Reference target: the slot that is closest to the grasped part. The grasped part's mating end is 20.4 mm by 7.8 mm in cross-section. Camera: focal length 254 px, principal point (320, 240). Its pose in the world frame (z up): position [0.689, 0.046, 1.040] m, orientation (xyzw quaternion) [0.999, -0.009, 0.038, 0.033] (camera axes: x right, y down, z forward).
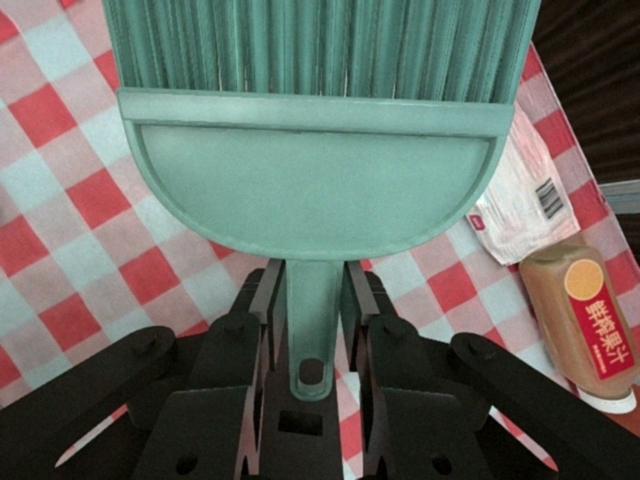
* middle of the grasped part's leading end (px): (310, 394)
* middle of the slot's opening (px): (300, 422)
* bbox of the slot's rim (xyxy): [277, 409, 322, 436]
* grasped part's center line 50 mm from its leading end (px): (313, 312)
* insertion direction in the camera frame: [-0.21, 0.91, 0.36]
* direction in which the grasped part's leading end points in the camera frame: [-0.04, 0.93, 0.36]
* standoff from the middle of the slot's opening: 22.6 mm
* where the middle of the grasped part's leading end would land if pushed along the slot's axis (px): (302, 424)
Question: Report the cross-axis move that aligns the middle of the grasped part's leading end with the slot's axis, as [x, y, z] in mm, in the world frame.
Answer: [-0.6, 0.4, -0.6]
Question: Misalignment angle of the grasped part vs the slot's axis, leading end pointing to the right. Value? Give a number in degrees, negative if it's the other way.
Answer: 10
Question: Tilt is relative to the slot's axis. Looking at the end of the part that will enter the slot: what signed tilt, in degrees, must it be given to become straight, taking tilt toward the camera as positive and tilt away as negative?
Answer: 2°
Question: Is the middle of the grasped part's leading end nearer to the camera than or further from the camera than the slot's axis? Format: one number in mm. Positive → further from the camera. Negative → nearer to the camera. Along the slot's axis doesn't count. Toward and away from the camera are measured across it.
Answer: -0.5
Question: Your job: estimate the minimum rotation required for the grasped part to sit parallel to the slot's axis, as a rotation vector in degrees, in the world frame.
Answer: [1, 3, -10]
